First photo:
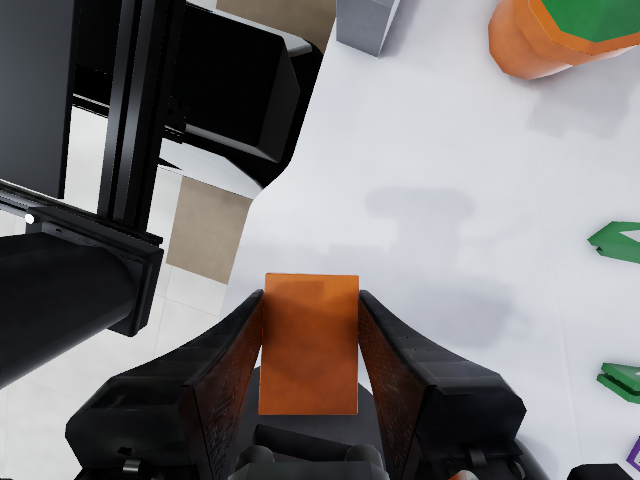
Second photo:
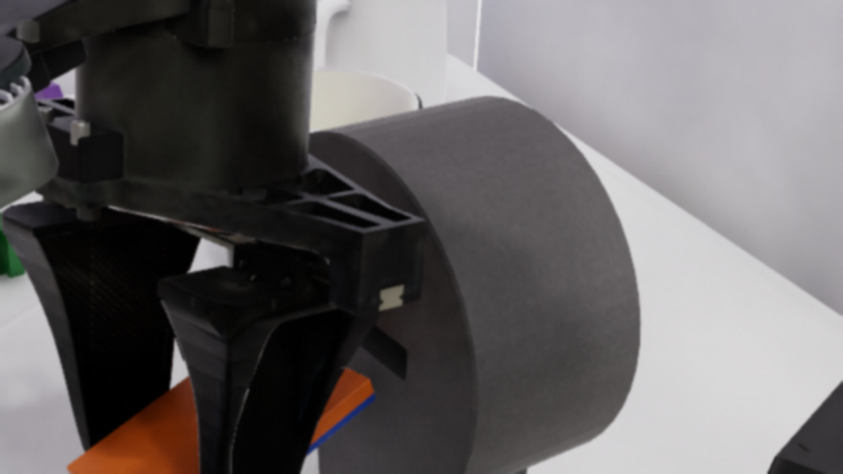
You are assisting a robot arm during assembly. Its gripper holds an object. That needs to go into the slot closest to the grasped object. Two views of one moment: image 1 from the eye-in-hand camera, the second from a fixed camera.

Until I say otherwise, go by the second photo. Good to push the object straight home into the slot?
Not yet. Tilt the object's tail end 18 degrees up in the image, pivoting on its leading end. Turn it 5 degrees clockwise, as seen from its tail end. Shift the object 6 mm up in the image and 3 mm closer to the camera. Then slide it straight in.
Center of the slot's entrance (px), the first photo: [304, 446]
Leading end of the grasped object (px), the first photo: [308, 410]
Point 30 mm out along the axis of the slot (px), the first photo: [314, 396]
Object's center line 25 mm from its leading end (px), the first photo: [309, 359]
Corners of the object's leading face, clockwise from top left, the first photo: [261, 404], [354, 404], [357, 415], [257, 416]
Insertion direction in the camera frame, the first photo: [-0.18, 0.97, 0.19]
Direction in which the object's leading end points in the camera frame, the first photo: [-0.03, 1.00, -0.09]
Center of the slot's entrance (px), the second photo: [354, 324]
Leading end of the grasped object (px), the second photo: [315, 359]
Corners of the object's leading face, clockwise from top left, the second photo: [257, 322], [371, 377], [378, 399], [264, 343]
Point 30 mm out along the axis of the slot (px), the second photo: [264, 353]
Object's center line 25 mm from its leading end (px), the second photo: [250, 410]
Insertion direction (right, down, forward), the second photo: [0.81, -0.23, 0.55]
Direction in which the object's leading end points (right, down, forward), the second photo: [0.68, -0.52, 0.52]
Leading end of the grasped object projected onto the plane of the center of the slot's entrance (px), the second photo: [355, 346]
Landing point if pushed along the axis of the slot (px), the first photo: [304, 431]
